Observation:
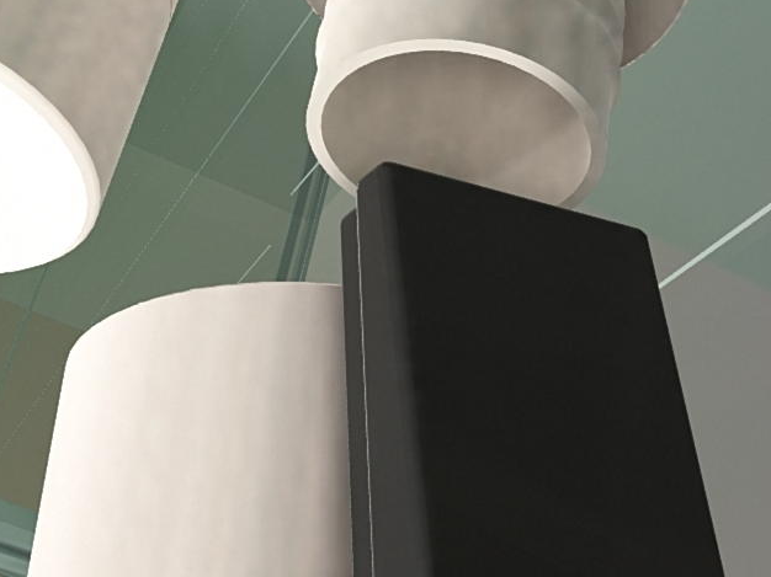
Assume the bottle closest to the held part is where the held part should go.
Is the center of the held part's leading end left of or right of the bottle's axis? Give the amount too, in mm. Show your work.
Leading end at (314, 393), bottle at (453, 144)
Gap along the axis ≈ 20.7 mm
Pushed straight on, it lands at (358, 195)
Its miss has a component of 84.0 px left
Scale that way ≈ 11.22 px/mm
Offset = 84.0 / 11.22 = 7.5 mm
Answer: left, 7.5 mm
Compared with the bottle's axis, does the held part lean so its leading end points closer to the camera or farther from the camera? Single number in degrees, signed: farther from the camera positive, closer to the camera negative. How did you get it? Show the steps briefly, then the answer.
If it were straight, the held part would be seen about 62° from end-on
It's seen about 67° from end-on
Its back end leans 67 - 62 = 5° farther from the camera, so its leading end points closer to the camera
Answer: -5
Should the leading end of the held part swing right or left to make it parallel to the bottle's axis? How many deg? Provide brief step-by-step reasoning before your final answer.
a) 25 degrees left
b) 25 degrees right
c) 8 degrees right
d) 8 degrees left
Leading end at (314, 393)
10 mm back along its center line: (306, 514)
If it were straight, that would be at (289, 508)
The difference has a component of 17.7 px right
At about 12.86 px/mm, that's 17.7 / 12.86 = 1.4 mm
Its back end leans asin(1.4 / 10) = 8° that way, so its leading end points left
Answer: c
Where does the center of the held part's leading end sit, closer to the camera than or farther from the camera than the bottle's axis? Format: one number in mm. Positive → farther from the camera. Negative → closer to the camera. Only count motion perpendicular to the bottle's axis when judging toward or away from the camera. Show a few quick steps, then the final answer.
Leading end at (314, 393), bottle at (453, 144)
Gap along the axis ≈ 20.7 mm
Pushed straight on, it lands at (358, 195)
Its miss has a component of 68.2 px farther from the camera
Scale that way ≈ 6.83 px/mm
Offset = 68.2 / 6.83 = 10.0 mm
Answer: +10.0
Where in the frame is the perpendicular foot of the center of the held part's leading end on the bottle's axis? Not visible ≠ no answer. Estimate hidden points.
(418, 351)
